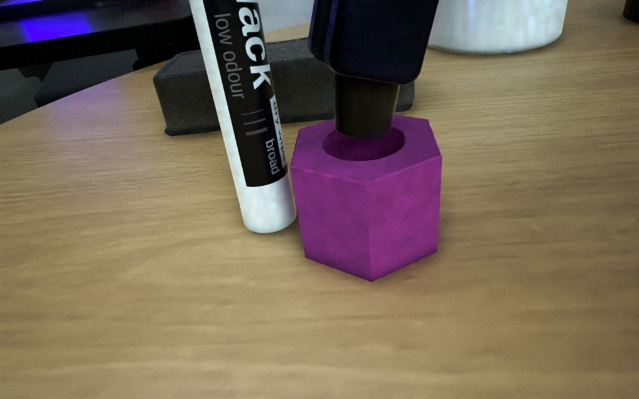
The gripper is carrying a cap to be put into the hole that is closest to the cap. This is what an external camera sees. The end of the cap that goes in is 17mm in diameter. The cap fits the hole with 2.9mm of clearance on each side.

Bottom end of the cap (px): [362, 129]
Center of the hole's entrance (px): [363, 140]
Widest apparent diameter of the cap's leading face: 57 px
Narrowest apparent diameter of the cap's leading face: 18 px
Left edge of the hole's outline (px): [321, 143]
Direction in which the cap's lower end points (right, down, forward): [-0.05, 0.88, 0.47]
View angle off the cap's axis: 71.7°
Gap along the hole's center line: 0.3 cm
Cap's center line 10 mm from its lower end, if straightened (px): [360, 93]
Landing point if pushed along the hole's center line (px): [363, 140]
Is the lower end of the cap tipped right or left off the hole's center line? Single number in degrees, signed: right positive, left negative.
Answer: -8.7
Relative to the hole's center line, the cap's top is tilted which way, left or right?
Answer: Right
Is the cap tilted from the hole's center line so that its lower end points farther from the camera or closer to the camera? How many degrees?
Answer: Closer, 6.3°
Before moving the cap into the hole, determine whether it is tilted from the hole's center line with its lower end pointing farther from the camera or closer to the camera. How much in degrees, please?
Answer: Closer, 6.3°
